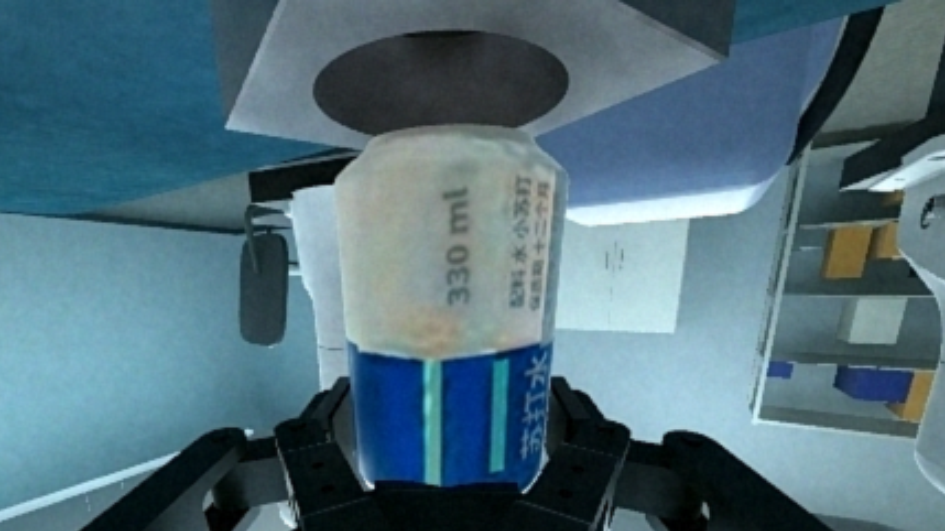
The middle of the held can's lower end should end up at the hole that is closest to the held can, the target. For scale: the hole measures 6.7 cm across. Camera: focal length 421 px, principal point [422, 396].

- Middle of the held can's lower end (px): [449, 145]
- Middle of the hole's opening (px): [439, 101]
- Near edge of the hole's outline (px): [437, 30]
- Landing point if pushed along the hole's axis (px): [449, 103]
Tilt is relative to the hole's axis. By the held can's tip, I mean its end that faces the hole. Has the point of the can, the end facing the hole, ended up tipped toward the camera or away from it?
Toward the camera
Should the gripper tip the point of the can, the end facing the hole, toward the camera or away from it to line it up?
Away from it
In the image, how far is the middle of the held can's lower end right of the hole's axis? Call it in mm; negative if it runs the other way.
2.8
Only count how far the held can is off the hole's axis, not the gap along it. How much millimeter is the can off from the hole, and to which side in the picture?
2.8 mm to the right
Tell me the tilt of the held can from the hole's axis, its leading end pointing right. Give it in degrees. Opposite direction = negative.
0
